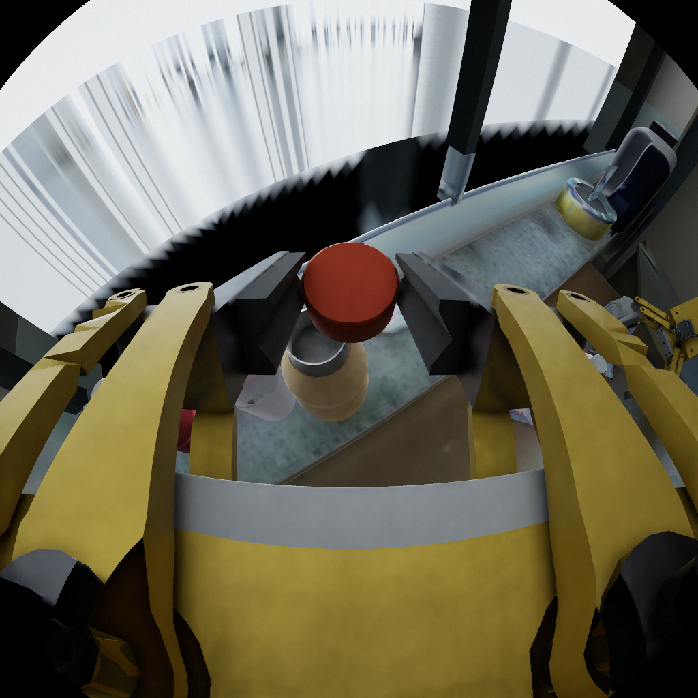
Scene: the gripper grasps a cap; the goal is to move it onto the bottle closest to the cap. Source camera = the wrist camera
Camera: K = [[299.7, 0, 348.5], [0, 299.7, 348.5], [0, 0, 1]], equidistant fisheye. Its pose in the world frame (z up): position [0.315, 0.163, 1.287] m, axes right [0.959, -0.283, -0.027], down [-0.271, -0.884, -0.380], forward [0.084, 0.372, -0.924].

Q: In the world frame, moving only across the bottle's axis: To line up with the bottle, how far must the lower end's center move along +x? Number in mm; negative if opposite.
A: -20.1
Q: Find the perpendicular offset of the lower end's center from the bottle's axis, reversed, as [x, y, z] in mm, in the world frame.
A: [-20.1, 2.2, 0.0]
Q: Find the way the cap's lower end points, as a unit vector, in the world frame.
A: [0.02, 0.09, -1.00]
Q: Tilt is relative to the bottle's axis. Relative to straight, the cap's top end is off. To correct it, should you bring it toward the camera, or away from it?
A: away
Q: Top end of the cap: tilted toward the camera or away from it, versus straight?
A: Toward
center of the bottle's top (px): (314, 335)
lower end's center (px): (350, 301)
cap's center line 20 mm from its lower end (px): (350, 279)
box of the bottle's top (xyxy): [282, 306, 348, 366]
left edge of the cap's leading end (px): (307, 308)
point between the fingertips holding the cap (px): (350, 273)
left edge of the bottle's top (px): (282, 340)
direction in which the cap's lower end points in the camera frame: [0.02, 0.29, 0.96]
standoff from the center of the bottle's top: 27.8 mm
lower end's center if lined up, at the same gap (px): (307, 309)
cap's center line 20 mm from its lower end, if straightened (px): (349, 275)
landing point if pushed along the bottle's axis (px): (351, 328)
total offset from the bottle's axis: 20.2 mm
